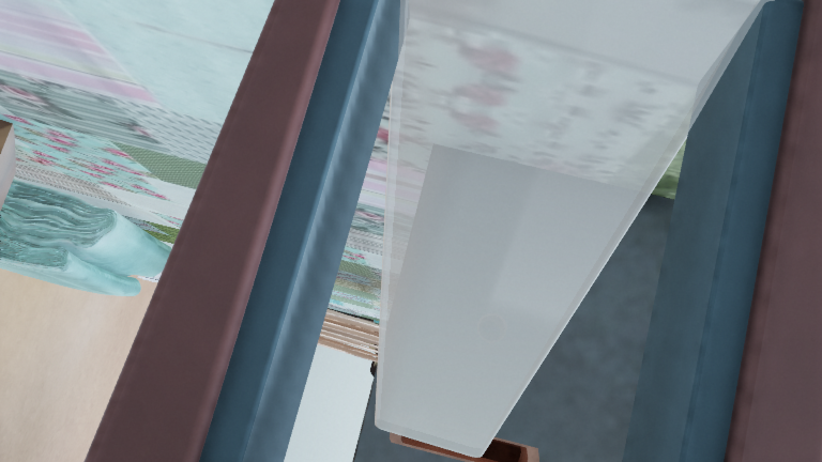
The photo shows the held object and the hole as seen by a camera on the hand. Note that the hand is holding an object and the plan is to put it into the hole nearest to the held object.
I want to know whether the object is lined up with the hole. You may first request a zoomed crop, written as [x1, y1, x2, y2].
[310, 122, 650, 462]
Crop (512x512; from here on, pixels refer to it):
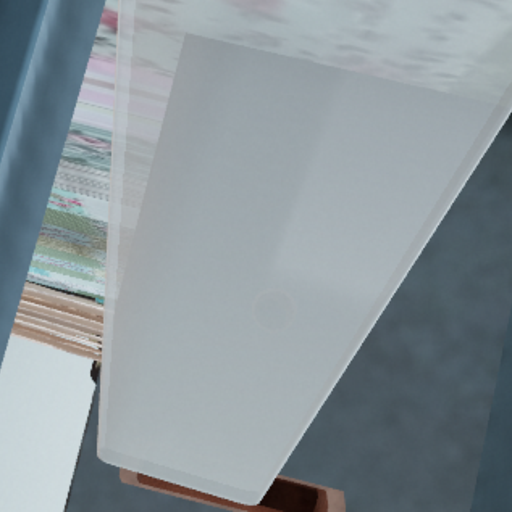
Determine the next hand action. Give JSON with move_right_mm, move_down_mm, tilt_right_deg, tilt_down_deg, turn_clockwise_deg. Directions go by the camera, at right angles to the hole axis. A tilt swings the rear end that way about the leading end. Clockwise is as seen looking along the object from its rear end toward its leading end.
{"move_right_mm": 9.7, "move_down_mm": 1.6, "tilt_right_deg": -5, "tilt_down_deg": 17, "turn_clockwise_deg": -2}
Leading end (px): (177, 478)
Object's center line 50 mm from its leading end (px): (202, 398)
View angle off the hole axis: 4°
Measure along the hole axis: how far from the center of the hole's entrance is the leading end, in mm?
Can't tell exactly from nearly end-on: about 0 to 22 mm. A look from the side would help.
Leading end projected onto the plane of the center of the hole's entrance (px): (178, 477)
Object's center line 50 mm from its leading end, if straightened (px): (169, 502)
